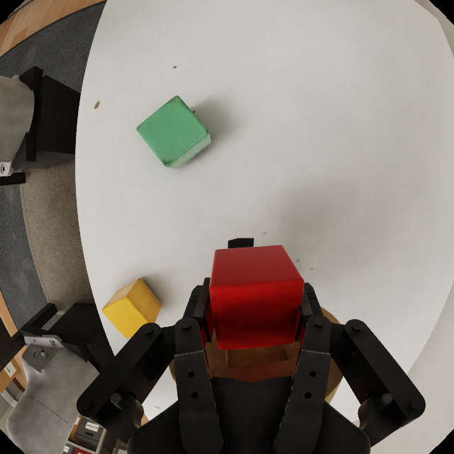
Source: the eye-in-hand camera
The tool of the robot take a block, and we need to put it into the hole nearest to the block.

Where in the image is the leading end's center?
(253, 323)
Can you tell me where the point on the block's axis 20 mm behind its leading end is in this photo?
(253, 300)
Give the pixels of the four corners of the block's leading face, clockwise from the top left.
(220, 304), (280, 299), (295, 344), (218, 351)
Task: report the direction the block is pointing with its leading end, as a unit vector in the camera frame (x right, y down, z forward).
[0.07, 0.95, 0.30]
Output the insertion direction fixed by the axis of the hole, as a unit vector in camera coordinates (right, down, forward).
[0.08, 0.97, 0.23]
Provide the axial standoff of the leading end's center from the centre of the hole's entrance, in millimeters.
15 mm
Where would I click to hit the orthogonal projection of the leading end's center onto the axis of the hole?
(259, 322)
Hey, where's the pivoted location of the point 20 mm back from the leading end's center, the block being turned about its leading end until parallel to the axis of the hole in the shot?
(253, 299)
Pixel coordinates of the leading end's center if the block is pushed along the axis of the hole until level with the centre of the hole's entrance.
(253, 338)
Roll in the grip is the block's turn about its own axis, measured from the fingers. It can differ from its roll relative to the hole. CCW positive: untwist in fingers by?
-5°
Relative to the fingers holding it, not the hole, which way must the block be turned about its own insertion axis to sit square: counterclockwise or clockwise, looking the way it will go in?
Clockwise
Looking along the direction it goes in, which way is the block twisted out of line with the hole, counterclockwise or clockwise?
It's twisted 3° clockwise out of line.
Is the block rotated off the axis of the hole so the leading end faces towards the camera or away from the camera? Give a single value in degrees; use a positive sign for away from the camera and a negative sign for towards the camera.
4
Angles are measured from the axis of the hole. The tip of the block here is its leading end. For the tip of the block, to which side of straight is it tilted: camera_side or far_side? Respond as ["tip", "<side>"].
["tip", "far_side"]
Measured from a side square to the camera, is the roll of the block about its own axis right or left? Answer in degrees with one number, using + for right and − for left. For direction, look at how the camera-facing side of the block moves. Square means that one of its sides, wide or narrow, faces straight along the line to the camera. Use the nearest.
6
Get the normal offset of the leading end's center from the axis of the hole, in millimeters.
4 mm
